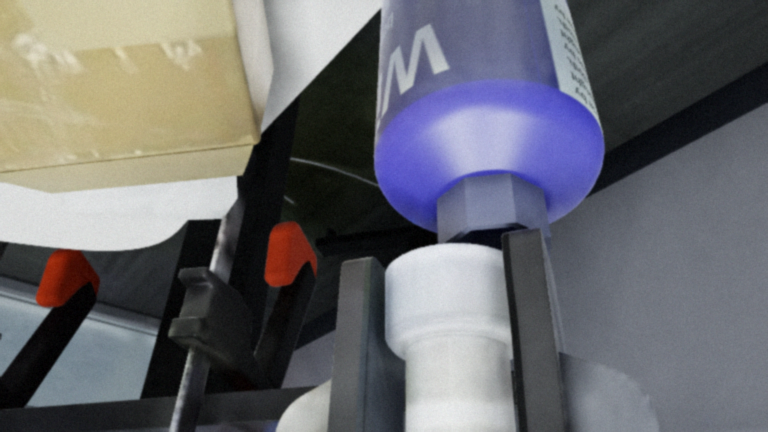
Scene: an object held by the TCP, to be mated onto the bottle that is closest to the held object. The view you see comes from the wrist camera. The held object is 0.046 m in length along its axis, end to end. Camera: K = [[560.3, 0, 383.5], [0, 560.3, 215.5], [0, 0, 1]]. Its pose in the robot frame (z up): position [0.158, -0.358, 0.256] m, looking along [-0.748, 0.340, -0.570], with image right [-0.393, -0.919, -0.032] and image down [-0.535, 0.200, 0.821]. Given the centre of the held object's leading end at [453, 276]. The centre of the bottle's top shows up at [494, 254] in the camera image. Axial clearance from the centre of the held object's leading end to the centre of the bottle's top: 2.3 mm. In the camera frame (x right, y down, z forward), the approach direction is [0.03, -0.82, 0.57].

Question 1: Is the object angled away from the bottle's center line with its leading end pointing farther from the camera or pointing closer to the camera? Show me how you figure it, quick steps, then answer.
If it were straight, the object would be seen about 61° from end-on
It's seen about 63° from end-on
Its rear end leans 63 - 61 = 2° farther from the camera, so its leading end points closer to the camera
=> closer
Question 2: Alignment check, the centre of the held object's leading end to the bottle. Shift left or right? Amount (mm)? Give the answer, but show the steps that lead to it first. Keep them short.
Leading end at [453, 276], bottle at [494, 254]
Gap along the axis ≈ 2.3 mm
Pushed straight on, it lands at [453, 267]
Its miss has a component of 41.8 px left
Scale that way ≈ 4.89 px/mm
Offset = 41.8 / 4.89 = 8.5 mm
=> right, 8.5 mm
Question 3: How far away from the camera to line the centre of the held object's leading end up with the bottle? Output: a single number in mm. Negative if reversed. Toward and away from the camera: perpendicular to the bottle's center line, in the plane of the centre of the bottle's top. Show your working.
Leading end at [453, 276], bottle at [494, 254]
Gap along the axis ≈ 2.3 mm
Pushed straight on, it lands at [453, 267]
Its miss has a component of 10.4 px farther from the camera
Scale that way ≈ 2.43 px/mm
Offset = 10.4 / 2.43 = 4.3 mm
=> -4.3
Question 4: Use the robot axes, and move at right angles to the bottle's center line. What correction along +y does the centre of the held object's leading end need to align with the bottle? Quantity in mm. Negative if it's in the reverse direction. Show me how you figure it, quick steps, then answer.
Move right ≈ 8.5 mm, along [-0.24, -0.97, 0.00]
Move farther from the camera ≈ -4.3 mm, along [-0.97, 0.24, 0.00]
y: 8.5 × -0.97 + -4.3 × 0.24 = -9.3 mm
=> -9.3
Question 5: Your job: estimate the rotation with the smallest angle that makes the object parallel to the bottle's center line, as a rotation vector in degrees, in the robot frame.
[1, 2, 0]
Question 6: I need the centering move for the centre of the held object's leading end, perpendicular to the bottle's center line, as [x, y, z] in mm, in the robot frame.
[2.1, -9.3, 0.0]
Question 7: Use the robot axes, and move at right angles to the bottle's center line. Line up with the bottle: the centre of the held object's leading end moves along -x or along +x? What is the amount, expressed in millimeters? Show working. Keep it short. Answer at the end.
Move right ≈ 8.5 mm, along [-0.24, -0.97, 0.00]
Move farther from the camera ≈ -4.3 mm, along [-0.97, 0.24, 0.00]
x: 8.5 × -0.24 + -4.3 × -0.97 = 2.1 mm
=> +x, 2.1 mm
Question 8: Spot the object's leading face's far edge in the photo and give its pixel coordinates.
[457, 305]
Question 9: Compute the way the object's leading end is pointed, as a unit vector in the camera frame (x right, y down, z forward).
[0.03, -0.84, 0.54]
